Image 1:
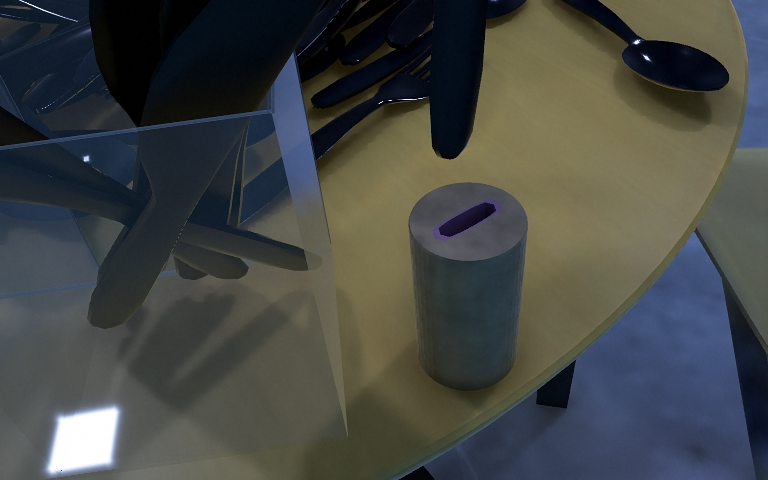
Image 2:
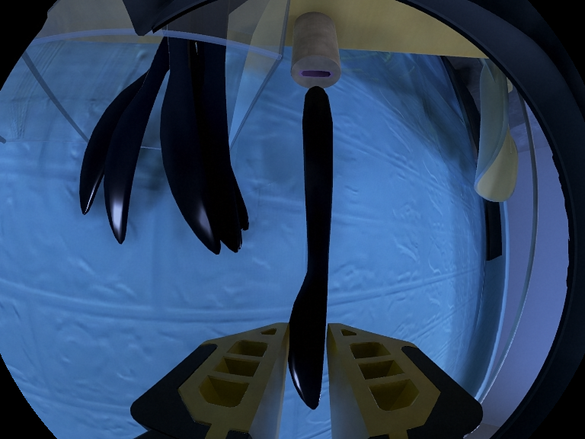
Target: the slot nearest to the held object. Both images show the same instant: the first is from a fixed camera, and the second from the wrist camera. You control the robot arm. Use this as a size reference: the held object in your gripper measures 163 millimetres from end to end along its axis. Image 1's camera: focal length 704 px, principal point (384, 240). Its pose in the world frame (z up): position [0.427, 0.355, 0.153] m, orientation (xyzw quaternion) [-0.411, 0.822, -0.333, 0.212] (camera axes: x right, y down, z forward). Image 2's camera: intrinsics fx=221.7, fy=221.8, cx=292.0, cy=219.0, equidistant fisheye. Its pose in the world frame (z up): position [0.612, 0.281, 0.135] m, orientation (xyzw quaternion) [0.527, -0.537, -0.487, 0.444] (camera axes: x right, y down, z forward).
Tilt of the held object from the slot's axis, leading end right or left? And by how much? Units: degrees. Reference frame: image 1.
2° left
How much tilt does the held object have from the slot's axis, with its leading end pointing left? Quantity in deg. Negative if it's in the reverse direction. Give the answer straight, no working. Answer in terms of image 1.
2
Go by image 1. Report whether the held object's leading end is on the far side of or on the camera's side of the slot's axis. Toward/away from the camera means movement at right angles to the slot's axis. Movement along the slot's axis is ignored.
far side
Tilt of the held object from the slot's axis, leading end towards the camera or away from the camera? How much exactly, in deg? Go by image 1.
4° away
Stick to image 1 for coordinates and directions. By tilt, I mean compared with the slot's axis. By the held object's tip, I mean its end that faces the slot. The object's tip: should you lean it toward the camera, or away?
toward
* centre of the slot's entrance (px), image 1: (467, 219)
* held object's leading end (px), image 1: (451, 154)
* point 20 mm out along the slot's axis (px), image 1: (468, 150)
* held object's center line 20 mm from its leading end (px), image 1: (454, 79)
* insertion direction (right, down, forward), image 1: [0.08, 0.72, 0.69]
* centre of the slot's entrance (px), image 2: (316, 73)
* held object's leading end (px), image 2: (316, 87)
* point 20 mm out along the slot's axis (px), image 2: (316, 100)
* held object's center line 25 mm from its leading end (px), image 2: (316, 131)
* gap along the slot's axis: 15.7 mm
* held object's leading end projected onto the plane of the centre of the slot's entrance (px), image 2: (316, 66)
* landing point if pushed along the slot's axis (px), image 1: (452, 207)
